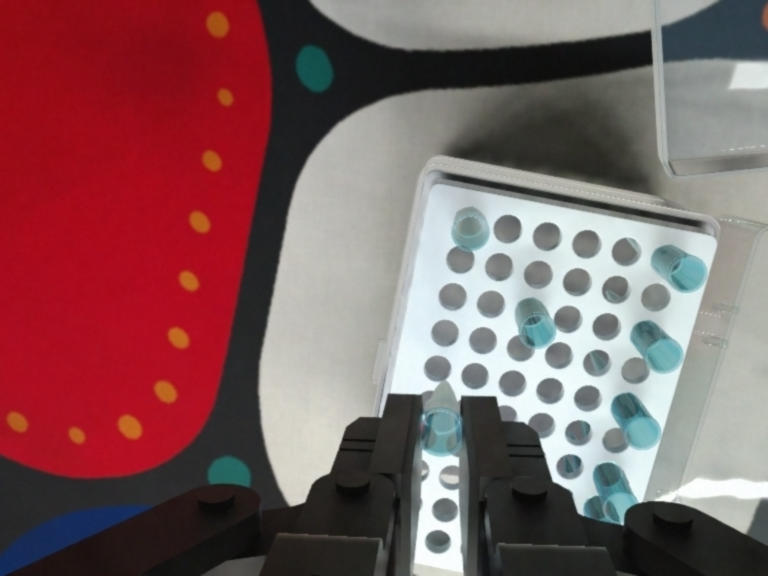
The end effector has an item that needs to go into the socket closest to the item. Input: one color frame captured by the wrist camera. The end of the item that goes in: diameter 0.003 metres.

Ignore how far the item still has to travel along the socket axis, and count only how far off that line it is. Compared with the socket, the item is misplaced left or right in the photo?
Right

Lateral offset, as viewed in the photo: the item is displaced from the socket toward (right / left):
Right

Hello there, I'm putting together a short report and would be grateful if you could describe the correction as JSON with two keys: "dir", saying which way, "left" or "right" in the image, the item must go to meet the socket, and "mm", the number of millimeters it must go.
{"dir": "left", "mm": 2}

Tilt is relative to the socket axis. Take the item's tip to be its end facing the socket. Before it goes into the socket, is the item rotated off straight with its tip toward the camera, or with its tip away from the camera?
It's rotated with its tip away from the camera.

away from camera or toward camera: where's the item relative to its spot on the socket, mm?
away from camera, 3 mm

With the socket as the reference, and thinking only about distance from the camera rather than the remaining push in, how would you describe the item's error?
Further from the camera than the target
